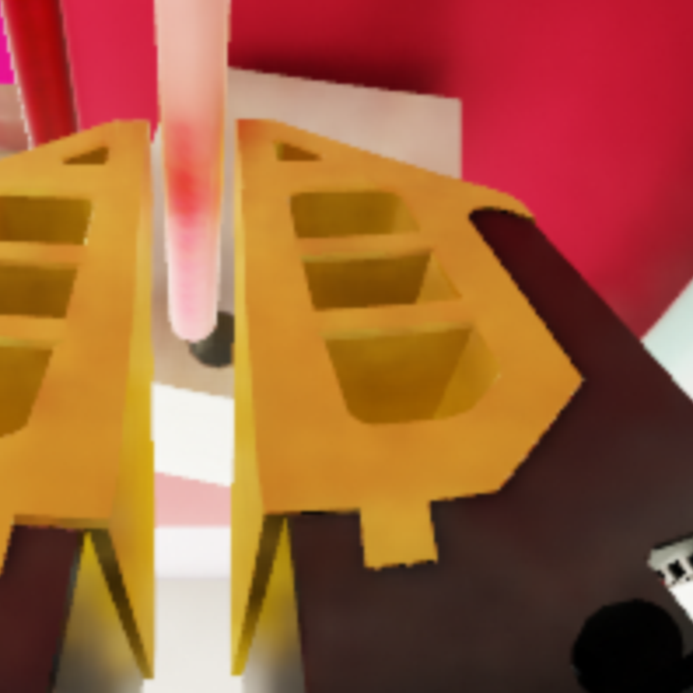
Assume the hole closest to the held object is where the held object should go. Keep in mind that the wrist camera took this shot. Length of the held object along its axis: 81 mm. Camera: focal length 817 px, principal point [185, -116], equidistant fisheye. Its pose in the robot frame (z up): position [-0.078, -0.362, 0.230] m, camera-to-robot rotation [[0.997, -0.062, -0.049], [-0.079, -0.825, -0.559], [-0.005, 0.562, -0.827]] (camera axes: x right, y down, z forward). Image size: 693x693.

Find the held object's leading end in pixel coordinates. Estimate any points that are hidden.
[193, 320]
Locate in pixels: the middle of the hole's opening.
[217, 339]
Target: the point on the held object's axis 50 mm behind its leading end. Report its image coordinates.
[192, 112]
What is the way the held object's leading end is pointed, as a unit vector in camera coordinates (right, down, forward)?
[0.01, 0.84, 0.54]
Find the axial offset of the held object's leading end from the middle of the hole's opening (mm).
5.7 mm
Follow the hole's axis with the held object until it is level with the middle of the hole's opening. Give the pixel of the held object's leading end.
[193, 335]
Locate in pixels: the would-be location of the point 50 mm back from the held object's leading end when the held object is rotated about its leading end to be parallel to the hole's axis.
[194, 120]
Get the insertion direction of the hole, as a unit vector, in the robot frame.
[-0.07, -1.00, 0.00]
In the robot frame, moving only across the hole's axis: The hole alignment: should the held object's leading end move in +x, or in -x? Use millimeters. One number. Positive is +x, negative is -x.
3.7
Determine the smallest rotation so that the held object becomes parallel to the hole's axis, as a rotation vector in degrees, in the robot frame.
[1, 0, 0]
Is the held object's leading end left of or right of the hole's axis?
Left
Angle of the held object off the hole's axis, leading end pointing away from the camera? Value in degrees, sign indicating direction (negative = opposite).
-1
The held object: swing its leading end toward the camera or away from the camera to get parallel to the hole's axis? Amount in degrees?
Away, 1°
